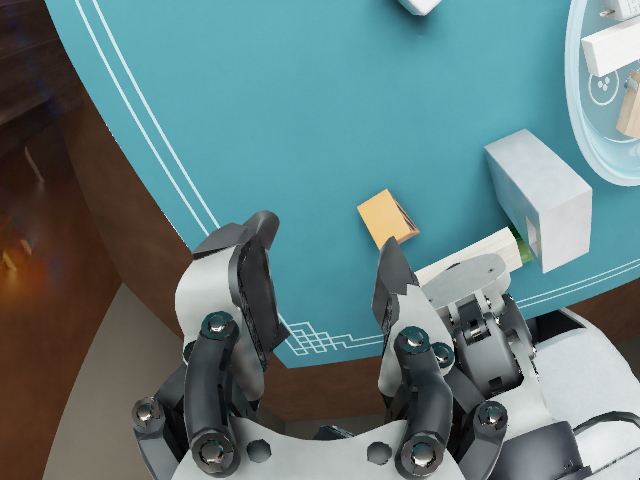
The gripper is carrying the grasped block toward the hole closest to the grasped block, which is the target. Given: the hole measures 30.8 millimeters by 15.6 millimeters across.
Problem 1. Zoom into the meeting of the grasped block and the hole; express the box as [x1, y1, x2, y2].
[470, 170, 570, 270]
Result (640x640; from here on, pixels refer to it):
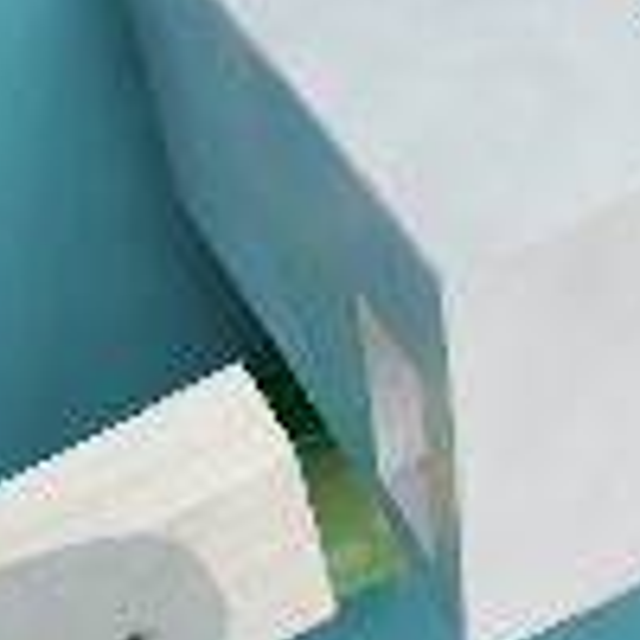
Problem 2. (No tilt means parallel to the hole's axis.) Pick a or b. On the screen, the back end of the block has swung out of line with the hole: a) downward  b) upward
a
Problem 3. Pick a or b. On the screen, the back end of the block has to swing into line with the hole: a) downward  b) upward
b
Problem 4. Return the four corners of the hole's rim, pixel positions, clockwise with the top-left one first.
(355, 288), (419, 380), (434, 566), (379, 474)
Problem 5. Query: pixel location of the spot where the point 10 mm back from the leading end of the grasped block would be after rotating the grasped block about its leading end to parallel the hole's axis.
(212, 525)
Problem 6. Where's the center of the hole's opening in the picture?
(398, 430)
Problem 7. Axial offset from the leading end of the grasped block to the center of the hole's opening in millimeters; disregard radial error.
15 mm
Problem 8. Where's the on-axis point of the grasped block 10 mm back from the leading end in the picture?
(213, 530)
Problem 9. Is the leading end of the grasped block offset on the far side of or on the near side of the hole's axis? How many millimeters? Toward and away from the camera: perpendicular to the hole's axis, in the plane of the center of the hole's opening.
Can't tell exactly from this view: probably between 7 mm to the near side and 6 mm to the far side. I'd look again from closer, or from another side.
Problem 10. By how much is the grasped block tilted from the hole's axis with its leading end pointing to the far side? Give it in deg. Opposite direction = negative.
-3.7
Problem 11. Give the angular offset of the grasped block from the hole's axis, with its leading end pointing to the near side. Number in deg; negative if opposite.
3.7
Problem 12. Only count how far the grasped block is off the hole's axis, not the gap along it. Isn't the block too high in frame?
No
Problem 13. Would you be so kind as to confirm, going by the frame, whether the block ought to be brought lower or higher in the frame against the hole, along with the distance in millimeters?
Higher, 1 mm
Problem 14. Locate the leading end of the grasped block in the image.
(291, 490)
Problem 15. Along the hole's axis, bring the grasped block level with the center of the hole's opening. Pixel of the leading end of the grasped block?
(404, 439)
